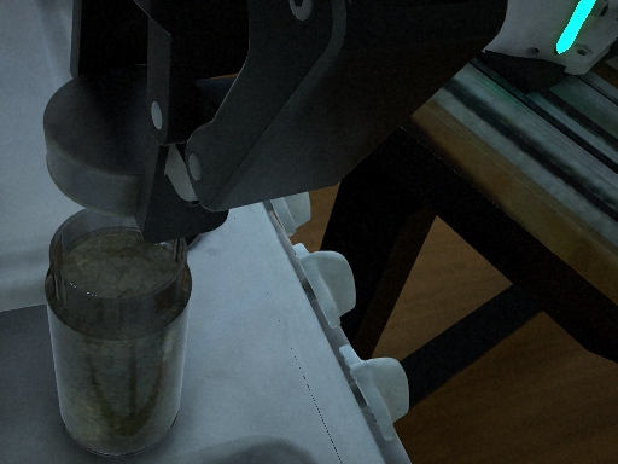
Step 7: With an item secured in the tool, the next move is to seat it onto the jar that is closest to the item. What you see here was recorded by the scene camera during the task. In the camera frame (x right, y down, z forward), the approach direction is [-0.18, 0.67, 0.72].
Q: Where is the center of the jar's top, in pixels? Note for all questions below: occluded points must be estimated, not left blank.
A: [119, 249]
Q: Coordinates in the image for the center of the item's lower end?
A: [139, 156]
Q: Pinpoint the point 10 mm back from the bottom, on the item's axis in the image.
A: [138, 126]
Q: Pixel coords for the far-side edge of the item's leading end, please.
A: [138, 102]
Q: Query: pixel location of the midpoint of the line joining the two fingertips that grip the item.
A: [143, 157]
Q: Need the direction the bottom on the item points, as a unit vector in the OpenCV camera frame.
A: [-0.14, 0.68, 0.72]
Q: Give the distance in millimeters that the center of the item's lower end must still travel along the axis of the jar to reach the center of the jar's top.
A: 32.7 mm
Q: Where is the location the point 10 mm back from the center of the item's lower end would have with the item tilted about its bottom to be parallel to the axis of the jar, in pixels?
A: [139, 127]
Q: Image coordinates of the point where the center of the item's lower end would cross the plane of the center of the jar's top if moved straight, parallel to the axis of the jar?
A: [137, 240]
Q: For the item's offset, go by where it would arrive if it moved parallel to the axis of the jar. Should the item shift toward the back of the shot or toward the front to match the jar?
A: Toward the front
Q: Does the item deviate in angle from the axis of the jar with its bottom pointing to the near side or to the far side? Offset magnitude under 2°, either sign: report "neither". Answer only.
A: neither
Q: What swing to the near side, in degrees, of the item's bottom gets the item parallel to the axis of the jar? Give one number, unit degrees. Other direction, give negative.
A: -0.4
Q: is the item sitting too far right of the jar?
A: yes
